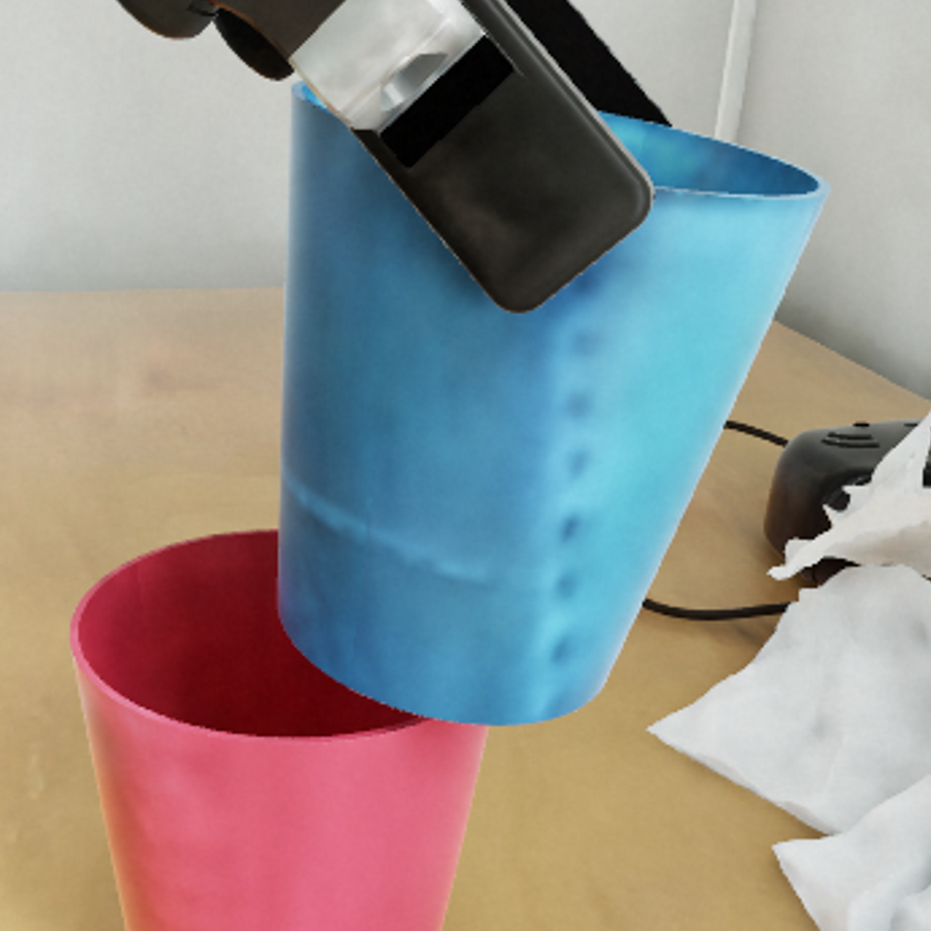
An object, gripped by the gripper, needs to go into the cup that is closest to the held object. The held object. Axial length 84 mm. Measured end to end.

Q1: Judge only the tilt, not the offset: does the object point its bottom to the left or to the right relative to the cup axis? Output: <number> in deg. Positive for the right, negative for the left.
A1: -8

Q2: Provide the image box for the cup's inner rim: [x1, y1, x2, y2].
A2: [79, 531, 497, 738]

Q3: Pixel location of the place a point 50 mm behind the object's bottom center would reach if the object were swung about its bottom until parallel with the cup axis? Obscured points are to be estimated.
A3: (460, 342)

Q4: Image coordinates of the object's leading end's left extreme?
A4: (276, 599)

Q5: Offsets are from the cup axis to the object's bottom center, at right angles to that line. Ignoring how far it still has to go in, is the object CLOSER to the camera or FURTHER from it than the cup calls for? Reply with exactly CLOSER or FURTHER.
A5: CLOSER

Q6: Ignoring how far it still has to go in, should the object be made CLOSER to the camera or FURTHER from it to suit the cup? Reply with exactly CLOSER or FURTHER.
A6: FURTHER

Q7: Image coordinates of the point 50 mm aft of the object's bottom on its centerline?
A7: (504, 349)

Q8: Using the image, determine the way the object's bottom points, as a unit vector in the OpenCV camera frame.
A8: [-0.16, 0.91, 0.38]

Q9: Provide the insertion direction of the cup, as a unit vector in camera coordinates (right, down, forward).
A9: [-0.02, 0.93, 0.36]

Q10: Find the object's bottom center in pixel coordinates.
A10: (441, 627)

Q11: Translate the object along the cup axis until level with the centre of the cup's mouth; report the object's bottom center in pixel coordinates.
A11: (440, 649)

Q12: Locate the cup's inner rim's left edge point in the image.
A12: (82, 609)

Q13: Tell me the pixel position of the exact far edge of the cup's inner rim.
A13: (302, 531)

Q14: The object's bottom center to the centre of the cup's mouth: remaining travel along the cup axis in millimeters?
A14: 4.2 mm

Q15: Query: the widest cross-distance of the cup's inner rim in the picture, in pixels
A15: 419 px

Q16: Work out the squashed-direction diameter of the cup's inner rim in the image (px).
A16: 206 px

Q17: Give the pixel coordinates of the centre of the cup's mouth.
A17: (289, 618)

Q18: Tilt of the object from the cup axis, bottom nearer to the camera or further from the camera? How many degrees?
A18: Further, 1°
